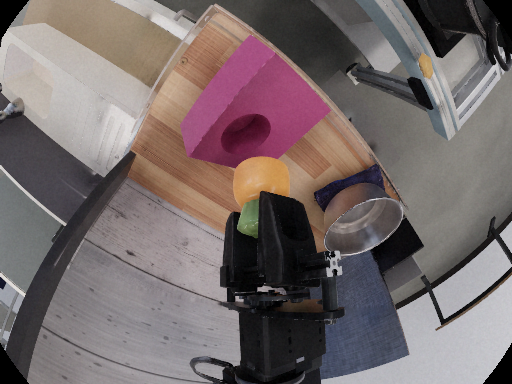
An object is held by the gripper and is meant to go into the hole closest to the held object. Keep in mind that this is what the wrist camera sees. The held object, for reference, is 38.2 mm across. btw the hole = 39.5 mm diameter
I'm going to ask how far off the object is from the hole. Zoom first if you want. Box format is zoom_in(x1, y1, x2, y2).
zoom_in(150, 80, 300, 230)
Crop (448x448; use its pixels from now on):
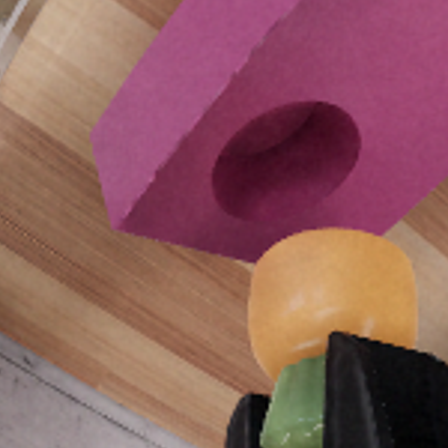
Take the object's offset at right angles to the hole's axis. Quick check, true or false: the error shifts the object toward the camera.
False
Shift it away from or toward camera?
Toward
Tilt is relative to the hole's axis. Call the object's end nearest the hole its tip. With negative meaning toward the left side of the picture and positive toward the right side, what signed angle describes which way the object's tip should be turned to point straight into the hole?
-21°
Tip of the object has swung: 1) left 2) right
2
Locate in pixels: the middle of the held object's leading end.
(332, 275)
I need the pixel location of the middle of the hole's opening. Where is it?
(287, 165)
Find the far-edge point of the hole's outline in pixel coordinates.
(309, 208)
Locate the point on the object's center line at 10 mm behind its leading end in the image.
(333, 312)
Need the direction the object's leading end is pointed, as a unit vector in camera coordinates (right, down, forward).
[-0.01, -0.89, 0.46]
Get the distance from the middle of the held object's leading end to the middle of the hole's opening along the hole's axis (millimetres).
28
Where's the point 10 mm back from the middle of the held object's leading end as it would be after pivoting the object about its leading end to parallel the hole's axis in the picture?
(349, 309)
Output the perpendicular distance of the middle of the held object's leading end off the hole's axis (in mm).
9
